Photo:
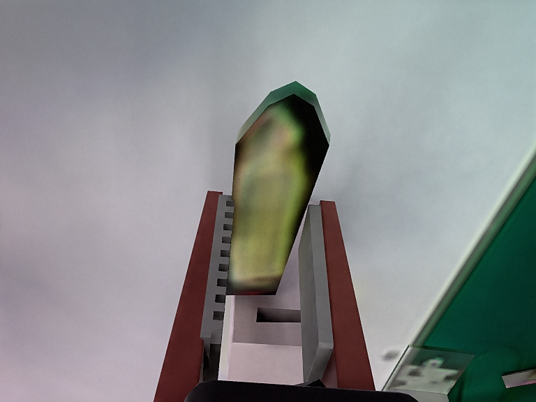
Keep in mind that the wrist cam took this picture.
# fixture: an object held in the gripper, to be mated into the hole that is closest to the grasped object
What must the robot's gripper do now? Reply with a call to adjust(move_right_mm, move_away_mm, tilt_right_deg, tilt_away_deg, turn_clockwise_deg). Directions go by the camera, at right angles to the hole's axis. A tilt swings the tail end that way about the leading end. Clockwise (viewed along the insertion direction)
adjust(13.4, -6.9, -2, 17, 0)
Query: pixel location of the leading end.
[251, 291]
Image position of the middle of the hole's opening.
[285, 316]
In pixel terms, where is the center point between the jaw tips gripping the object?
[267, 224]
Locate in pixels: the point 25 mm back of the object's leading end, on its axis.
[256, 259]
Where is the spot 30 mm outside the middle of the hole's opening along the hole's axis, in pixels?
[299, 255]
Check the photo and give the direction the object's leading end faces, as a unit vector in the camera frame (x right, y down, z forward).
[-0.10, 0.55, 0.83]
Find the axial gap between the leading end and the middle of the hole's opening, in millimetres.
1.4
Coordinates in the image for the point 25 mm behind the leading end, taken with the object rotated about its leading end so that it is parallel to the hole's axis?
[258, 240]
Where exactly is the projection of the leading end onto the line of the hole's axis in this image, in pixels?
[286, 313]
